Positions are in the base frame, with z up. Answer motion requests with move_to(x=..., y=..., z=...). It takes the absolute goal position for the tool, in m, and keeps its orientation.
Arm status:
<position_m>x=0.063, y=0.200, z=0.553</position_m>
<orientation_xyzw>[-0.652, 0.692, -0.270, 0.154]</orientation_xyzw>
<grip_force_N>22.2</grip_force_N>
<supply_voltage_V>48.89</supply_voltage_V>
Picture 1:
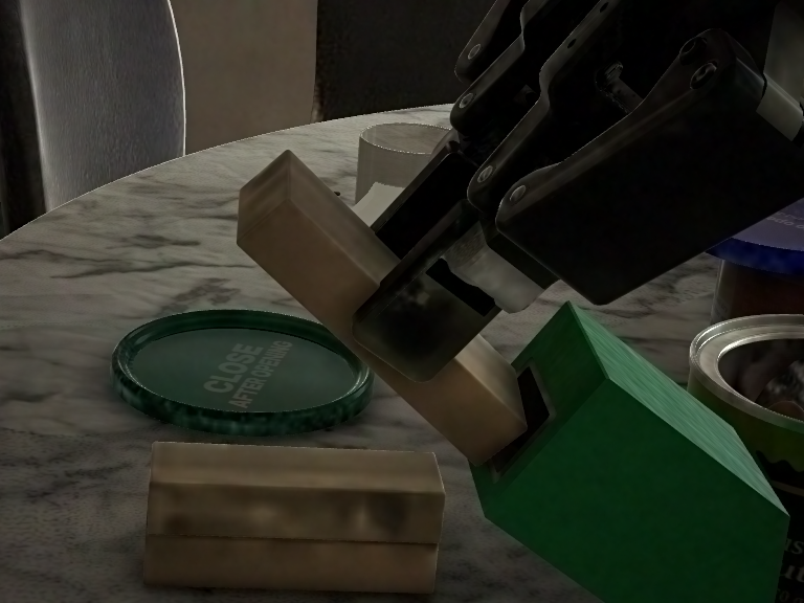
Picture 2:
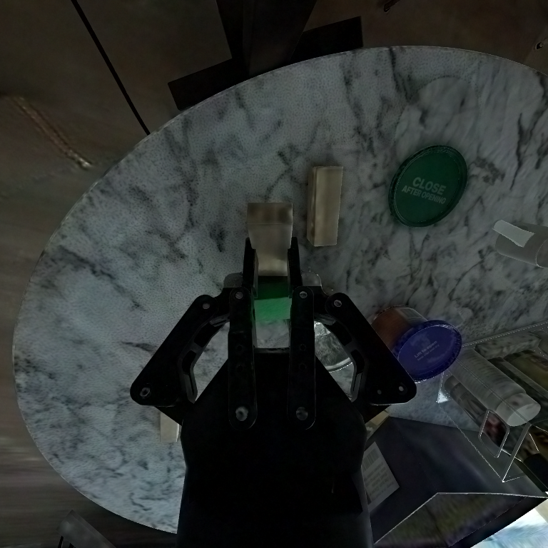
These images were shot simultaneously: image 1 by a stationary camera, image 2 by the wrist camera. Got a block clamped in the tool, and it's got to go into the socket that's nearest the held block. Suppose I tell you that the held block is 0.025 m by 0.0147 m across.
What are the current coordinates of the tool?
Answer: x=0.063, y=0.200, z=0.553

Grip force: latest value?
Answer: 22.2 N
